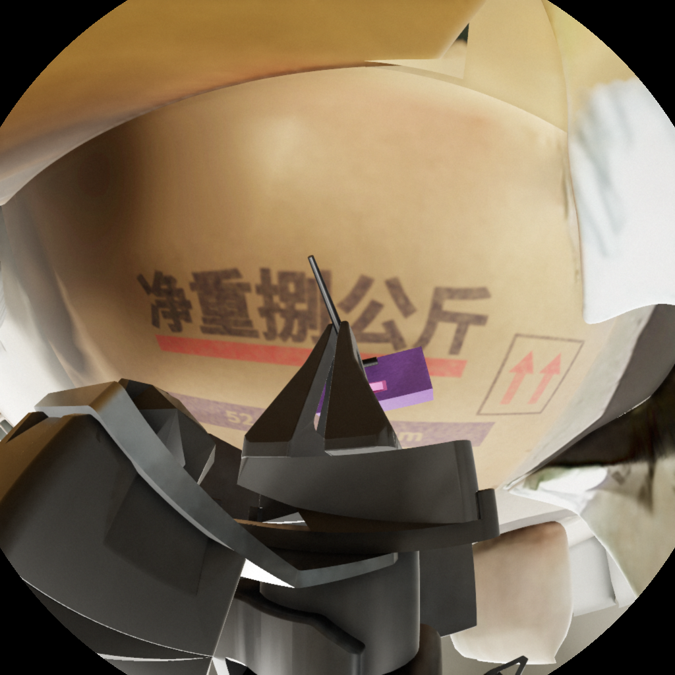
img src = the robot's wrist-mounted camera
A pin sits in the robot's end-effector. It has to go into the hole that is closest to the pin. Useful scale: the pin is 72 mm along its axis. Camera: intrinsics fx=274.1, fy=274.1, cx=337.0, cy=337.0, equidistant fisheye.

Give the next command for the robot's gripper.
Tilt the pin's rear end 16° toward the bottom of the picture, pivoting on its leading end. Shift the pin 3.0 mm to the left and 3.8 mm toward the bottom of the picture. Then guide it straight in.
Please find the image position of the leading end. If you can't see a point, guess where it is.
(354, 368)
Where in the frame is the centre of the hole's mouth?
(361, 390)
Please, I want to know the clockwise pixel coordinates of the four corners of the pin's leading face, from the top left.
(332, 370), (377, 360), (378, 366), (332, 375)
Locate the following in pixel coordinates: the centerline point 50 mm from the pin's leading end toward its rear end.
(326, 297)
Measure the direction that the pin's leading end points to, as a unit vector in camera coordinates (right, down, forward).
[0.30, 0.74, 0.61]
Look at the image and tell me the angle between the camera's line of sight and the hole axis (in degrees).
27°
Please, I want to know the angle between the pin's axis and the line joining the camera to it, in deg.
45°
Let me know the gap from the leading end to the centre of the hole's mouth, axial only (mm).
24.6 mm
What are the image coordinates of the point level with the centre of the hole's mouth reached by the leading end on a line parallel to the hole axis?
(365, 384)
